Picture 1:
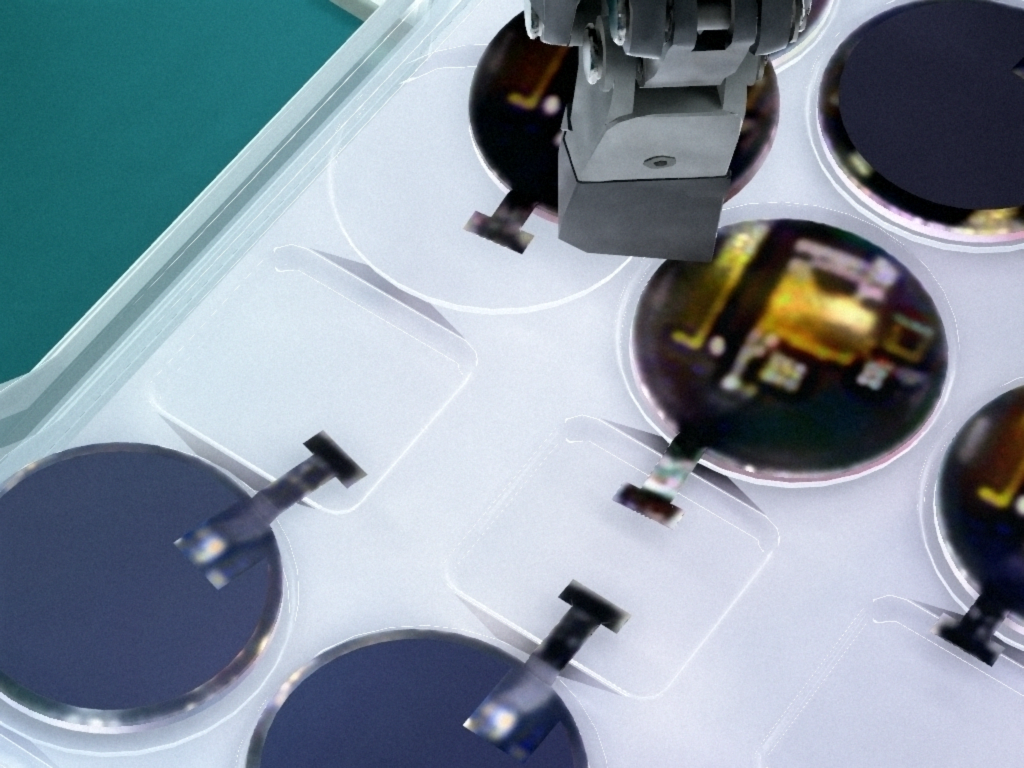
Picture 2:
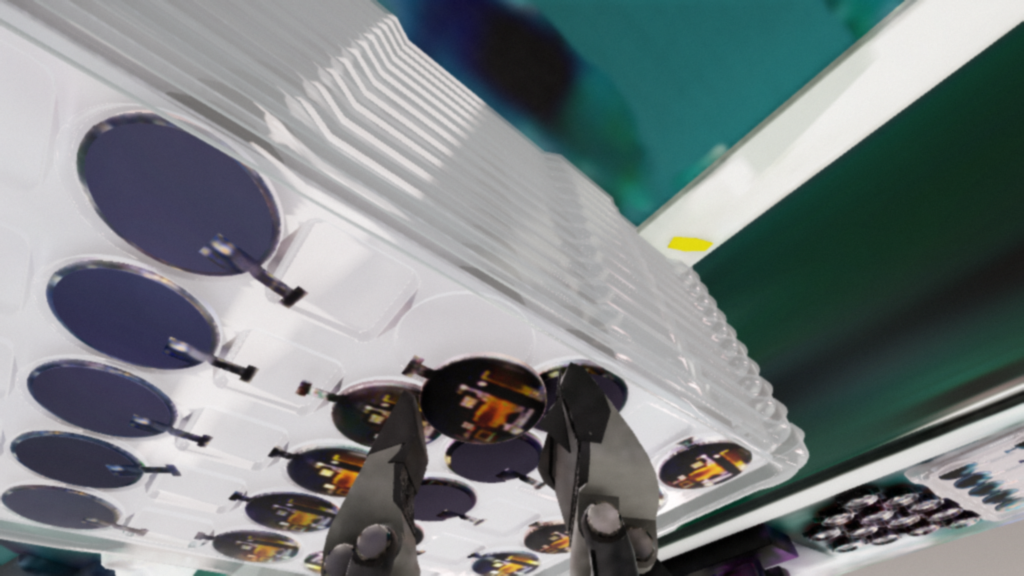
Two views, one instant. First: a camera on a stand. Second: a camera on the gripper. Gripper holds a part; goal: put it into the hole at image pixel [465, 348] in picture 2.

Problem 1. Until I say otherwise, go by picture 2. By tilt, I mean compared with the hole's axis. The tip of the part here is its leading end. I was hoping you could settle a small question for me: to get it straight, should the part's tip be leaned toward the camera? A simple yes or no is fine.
Yes
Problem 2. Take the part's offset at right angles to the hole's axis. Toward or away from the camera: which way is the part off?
Away from the camera
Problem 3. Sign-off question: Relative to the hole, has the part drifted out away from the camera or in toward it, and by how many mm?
Out away from the camera, 19 mm
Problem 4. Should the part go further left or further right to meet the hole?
left
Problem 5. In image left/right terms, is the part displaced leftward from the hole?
No
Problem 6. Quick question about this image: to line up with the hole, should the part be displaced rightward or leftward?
It should be displaced leftward.
